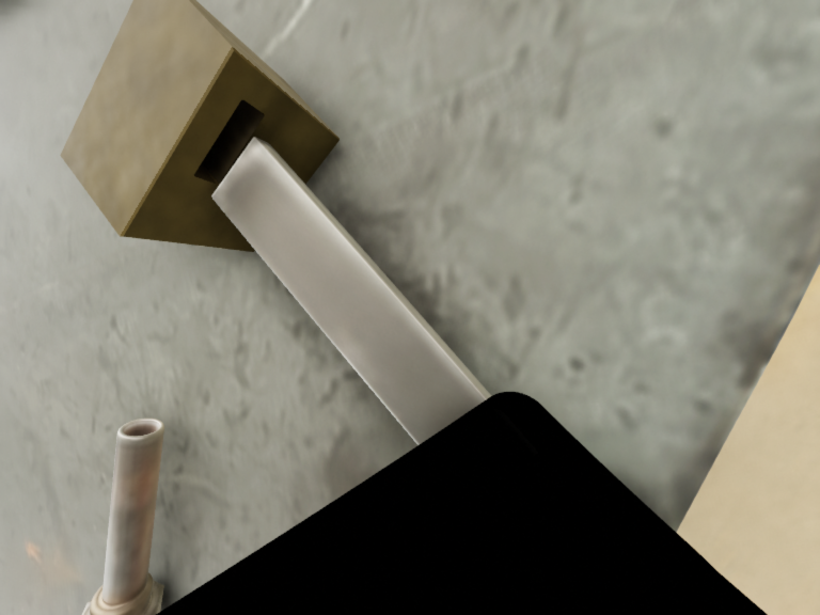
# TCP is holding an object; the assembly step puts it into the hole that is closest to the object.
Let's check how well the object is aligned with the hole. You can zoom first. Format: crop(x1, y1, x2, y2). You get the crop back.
crop(60, 50, 430, 420)
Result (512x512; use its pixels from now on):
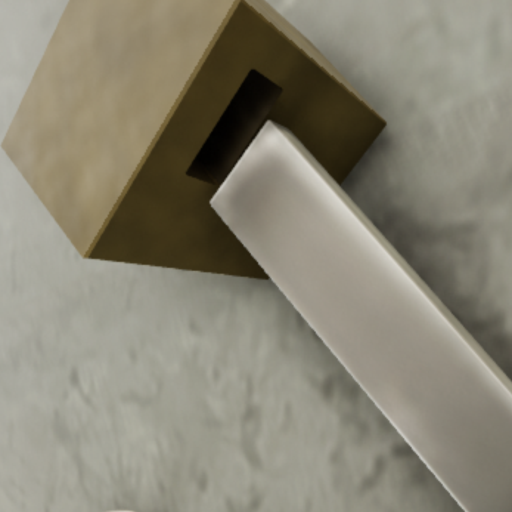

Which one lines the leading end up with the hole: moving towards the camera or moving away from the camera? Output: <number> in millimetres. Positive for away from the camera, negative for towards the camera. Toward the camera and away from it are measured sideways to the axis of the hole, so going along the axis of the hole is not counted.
-4.7

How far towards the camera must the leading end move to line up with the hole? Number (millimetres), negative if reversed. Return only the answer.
4.7
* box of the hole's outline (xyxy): [184, 67, 283, 186]
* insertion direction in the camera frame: [-0.66, -0.74, 0.15]

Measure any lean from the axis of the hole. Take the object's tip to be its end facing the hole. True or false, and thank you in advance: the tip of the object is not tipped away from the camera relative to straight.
True

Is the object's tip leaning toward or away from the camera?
It's leaning toward the camera.
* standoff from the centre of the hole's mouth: 2.0 mm
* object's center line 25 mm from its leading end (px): (337, 269)
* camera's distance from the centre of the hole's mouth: 9.1 cm
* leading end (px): (247, 164)
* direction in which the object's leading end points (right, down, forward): [-0.66, -0.75, 0.05]
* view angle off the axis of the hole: 44°
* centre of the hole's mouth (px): (234, 131)
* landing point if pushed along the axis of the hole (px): (240, 157)
